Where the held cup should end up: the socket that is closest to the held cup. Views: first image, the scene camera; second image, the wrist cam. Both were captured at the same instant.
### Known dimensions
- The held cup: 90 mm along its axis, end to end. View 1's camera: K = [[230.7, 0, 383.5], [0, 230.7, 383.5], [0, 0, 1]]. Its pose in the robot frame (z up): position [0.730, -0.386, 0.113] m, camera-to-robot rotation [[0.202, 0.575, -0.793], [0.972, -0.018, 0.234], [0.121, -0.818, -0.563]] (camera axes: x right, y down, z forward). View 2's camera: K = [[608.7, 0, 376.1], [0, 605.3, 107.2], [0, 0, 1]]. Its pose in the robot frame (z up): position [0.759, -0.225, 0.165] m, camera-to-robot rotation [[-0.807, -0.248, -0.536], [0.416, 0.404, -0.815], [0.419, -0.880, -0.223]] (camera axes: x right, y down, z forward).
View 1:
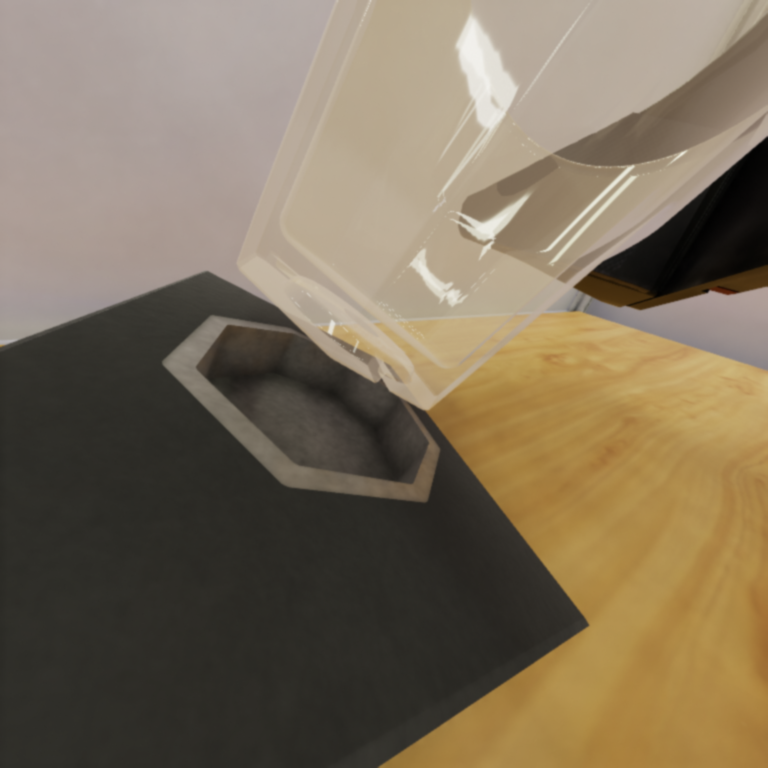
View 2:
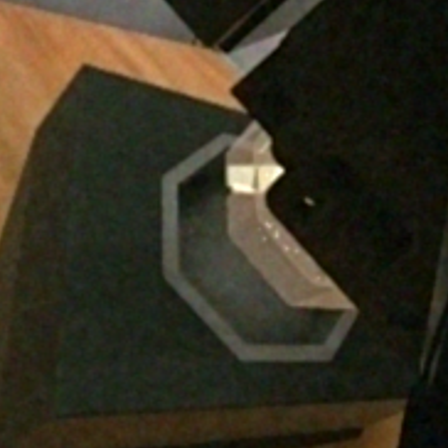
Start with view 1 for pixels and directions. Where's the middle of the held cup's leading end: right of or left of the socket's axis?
left

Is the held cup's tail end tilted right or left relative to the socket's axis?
right

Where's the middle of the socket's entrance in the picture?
(337, 388)

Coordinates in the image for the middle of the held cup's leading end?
(354, 332)

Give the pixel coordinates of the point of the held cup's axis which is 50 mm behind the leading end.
(474, 172)

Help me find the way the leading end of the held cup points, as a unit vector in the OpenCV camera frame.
[-0.63, 0.73, 0.26]

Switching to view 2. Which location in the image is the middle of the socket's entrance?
(273, 240)

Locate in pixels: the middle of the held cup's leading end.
(314, 209)

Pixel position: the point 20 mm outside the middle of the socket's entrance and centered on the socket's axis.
(310, 212)

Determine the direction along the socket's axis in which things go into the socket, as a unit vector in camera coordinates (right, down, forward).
[-0.66, 0.54, 0.52]

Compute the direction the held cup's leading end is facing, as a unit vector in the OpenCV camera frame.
[-0.65, 0.48, 0.59]

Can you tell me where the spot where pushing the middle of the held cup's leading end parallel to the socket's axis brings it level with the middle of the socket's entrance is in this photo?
(282, 233)

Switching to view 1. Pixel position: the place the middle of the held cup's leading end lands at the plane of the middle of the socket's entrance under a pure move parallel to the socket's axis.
(326, 379)

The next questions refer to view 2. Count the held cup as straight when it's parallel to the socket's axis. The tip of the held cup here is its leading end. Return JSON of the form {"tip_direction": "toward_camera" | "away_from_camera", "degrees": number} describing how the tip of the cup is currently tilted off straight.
{"tip_direction": "away_from_camera", "degrees": 5}

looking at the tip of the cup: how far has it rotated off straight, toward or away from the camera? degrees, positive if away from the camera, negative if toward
+5°
